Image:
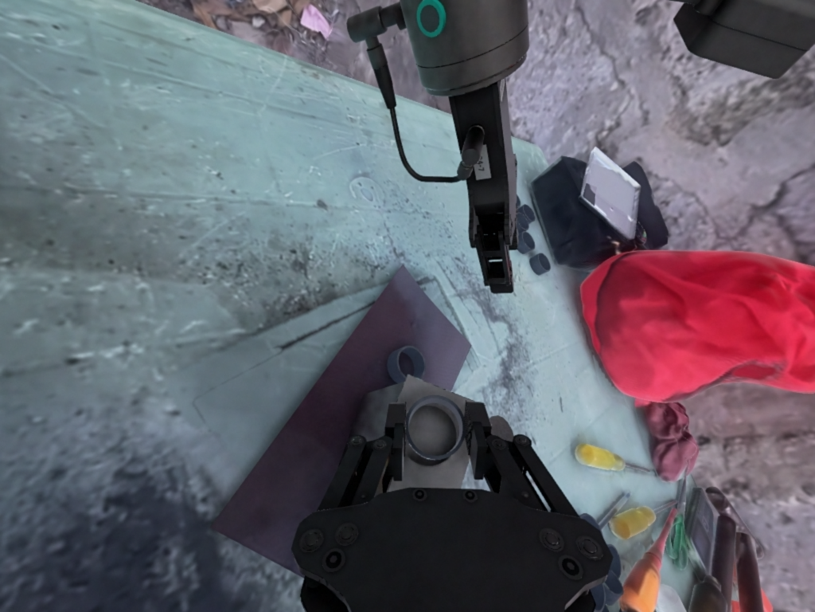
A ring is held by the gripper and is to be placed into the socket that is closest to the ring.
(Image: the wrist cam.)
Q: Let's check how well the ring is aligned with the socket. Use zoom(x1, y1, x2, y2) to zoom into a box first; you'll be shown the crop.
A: zoom(370, 380, 500, 510)
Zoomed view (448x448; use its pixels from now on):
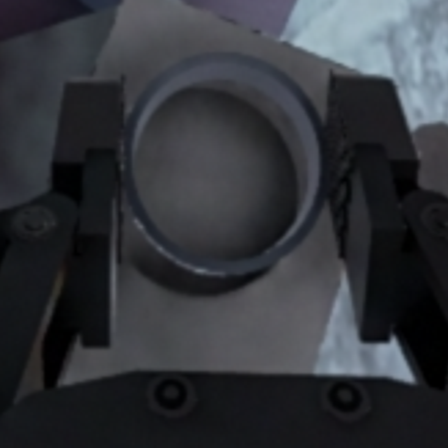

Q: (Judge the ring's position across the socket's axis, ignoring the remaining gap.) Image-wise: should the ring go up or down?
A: Down

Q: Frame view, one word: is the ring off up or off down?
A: up

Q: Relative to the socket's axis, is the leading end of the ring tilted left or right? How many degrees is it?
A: right, 0.2°

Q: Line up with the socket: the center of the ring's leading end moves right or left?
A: left

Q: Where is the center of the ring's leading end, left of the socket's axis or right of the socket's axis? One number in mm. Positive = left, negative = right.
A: -2.6
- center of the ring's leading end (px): (220, 168)
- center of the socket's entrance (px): (201, 184)
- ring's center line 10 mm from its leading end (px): (224, 161)
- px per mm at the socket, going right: 6.3
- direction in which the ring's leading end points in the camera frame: [0.03, 0.42, 0.91]

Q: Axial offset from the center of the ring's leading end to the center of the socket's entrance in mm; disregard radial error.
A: Can't tell exactly from nearly end-on: roughly 0 to 21 mm. A side view would settle it.
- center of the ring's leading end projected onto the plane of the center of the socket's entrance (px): (217, 174)
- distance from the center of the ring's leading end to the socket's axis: 2.9 mm
